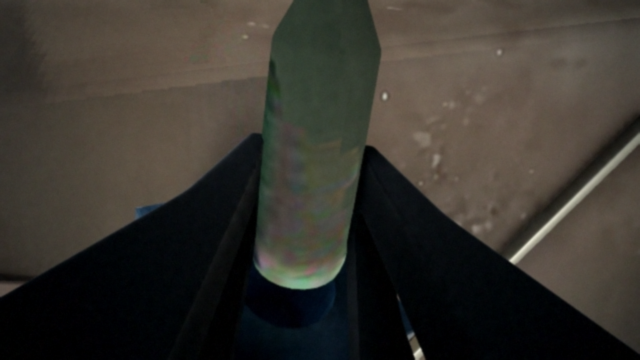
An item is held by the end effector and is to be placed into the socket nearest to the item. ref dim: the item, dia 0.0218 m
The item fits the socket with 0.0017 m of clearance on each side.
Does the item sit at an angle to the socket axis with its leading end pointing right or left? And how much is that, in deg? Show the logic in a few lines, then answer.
Leading end at (296, 260)
50 mm back along its center line: (327, 40)
If it were straight, that would be at (386, 78)
The difference has a component of 73.2 px left
At about 5.86 px/mm, that's 73.2 / 5.86 = 12.5 mm
Its rear end leans asin(12.5 / 50) = 14° that way, so its leading end points right
Answer: 14° right

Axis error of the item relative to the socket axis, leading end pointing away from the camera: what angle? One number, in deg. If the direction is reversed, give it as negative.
-11
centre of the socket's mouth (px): (287, 279)
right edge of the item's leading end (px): (340, 272)
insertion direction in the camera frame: [-0.32, 0.70, 0.64]
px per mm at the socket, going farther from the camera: 3.4
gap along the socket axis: 8.0 mm
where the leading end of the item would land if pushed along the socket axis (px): (287, 280)
